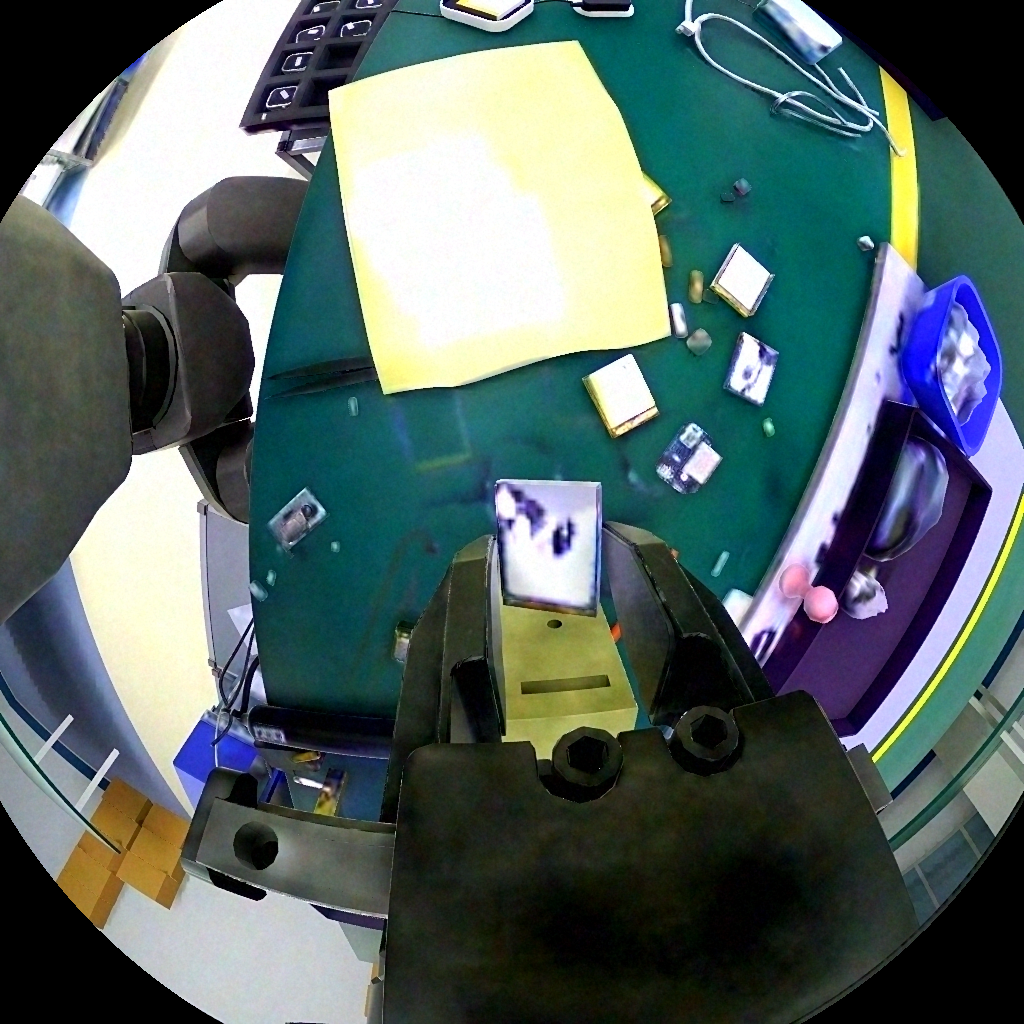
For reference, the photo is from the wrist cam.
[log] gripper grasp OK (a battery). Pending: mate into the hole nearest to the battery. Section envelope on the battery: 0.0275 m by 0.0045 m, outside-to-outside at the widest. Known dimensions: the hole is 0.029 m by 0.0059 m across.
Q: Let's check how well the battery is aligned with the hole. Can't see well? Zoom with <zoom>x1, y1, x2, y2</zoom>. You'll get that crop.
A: <zoom>340, 370, 710, 740</zoom>
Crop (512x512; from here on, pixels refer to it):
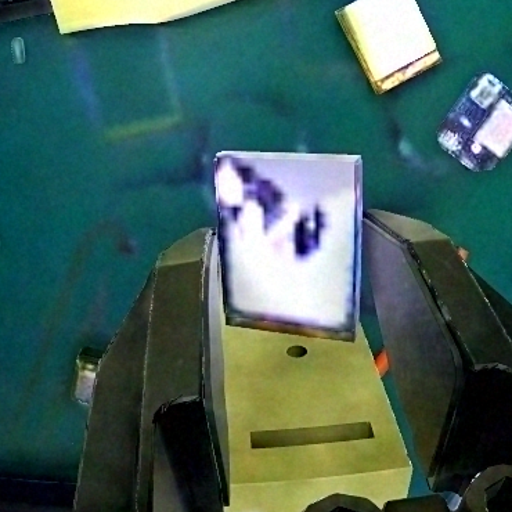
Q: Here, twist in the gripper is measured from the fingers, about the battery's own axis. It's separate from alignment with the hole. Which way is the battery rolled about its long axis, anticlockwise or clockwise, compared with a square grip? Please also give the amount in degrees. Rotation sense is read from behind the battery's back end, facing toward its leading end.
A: clockwise, 23.9 degrees
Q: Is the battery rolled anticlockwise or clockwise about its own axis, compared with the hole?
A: clockwise
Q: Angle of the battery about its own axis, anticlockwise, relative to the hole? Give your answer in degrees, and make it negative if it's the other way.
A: -23.3
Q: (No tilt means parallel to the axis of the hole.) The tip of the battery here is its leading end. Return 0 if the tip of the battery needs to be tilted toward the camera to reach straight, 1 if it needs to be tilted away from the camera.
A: 1
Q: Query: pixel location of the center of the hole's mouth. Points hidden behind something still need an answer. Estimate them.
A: [312, 435]
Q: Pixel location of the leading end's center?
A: [290, 330]
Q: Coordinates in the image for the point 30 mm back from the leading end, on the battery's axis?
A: [287, 187]
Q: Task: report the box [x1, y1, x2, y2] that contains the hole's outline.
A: [250, 420, 374, 449]
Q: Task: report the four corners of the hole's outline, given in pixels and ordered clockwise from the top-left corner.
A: [250, 431], [369, 420], [374, 437], [250, 449]
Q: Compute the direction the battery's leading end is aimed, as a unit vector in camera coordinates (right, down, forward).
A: [0.05, 0.97, 0.25]
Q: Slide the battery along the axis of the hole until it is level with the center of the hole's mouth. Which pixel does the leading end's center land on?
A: [291, 437]
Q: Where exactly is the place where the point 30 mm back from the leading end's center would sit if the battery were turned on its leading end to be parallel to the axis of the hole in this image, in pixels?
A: [287, 192]
